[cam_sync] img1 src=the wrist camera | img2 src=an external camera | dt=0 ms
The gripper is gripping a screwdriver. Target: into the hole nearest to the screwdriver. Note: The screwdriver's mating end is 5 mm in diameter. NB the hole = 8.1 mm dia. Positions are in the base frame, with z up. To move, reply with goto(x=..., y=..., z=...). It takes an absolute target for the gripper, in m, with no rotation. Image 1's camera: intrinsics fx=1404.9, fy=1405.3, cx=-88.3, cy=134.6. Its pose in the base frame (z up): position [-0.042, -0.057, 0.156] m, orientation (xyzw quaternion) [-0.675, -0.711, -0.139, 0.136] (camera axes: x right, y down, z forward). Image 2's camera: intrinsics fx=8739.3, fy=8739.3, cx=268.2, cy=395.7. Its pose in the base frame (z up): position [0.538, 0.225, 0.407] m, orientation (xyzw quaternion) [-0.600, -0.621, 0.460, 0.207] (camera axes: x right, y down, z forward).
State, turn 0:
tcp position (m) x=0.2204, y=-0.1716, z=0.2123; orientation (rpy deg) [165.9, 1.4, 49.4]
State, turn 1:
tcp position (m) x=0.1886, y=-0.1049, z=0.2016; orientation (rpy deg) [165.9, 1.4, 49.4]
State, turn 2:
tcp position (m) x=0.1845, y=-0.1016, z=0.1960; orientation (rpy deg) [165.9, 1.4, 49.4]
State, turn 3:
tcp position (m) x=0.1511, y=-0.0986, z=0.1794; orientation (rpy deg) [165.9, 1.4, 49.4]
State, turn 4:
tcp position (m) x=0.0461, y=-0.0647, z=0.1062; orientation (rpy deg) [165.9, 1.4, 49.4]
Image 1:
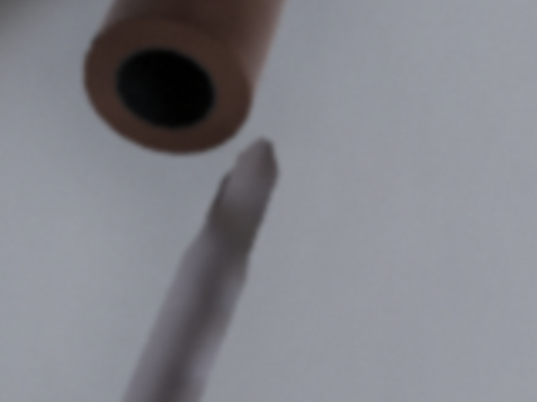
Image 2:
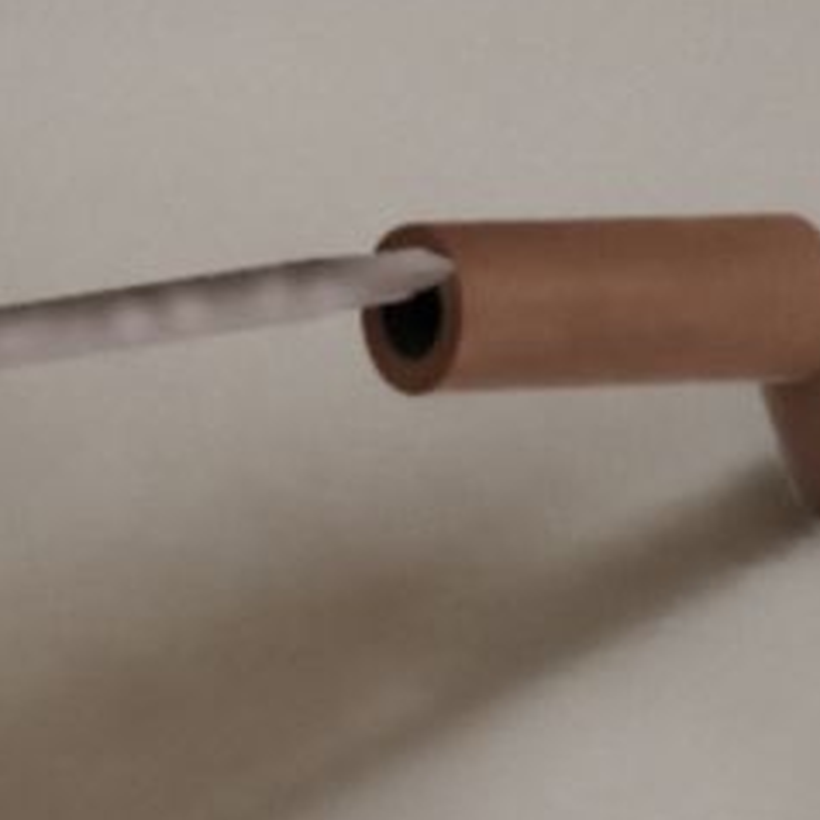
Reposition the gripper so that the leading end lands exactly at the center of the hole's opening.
goto(x=0.0421, y=-0.0706, z=0.1005)
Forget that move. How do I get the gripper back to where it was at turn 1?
goto(x=0.1886, y=-0.1049, z=0.2016)
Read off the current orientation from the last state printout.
[165.9, 1.4, 49.4]
